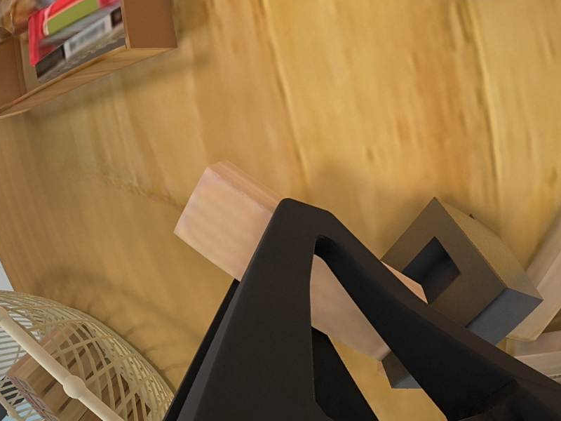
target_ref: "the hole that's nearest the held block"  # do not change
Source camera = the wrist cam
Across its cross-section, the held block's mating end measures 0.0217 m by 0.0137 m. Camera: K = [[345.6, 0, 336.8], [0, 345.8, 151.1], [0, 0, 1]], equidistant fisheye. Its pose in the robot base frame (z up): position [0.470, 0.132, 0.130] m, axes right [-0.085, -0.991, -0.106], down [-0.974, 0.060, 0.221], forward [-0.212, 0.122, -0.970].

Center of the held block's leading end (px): (402, 323)
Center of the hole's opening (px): (420, 281)
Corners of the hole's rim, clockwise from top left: (434, 234), (461, 272), (404, 328), (385, 288)
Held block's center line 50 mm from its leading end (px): (247, 229)
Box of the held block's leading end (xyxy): [378, 285, 430, 362]
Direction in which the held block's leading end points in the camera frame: [0.83, 0.55, 0.00]
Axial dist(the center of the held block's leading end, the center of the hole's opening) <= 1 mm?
No
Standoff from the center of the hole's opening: 9.8 mm
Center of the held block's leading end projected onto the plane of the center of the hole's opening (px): (424, 327)
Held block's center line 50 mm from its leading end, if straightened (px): (233, 278)
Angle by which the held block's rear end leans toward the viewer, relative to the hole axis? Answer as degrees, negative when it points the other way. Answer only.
-22
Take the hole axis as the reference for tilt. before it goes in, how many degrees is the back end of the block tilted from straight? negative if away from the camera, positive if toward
-22°
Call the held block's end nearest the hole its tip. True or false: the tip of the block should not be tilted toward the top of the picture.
False
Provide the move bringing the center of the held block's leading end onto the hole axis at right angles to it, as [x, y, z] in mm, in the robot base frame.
[8.5, 0.2, -12.8]
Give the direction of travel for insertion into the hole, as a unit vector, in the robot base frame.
[-0.58, -0.70, -0.40]
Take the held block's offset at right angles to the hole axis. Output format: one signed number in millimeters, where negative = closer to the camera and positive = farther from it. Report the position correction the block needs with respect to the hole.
7.0
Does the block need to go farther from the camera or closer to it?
Farther from the camera, by 7.0 mm.
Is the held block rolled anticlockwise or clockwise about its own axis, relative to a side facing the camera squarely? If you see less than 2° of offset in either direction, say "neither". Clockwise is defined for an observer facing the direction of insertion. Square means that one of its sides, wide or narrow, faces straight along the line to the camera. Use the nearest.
Clockwise
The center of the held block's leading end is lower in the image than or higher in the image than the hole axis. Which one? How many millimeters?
Lower, 13.7 mm
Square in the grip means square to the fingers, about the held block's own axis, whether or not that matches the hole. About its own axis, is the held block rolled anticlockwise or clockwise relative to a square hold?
Anticlockwise
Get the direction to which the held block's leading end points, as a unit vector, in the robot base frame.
[-0.61, -0.79, 0.03]
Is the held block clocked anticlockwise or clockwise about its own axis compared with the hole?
Anticlockwise
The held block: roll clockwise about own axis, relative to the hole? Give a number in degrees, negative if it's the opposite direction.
-8
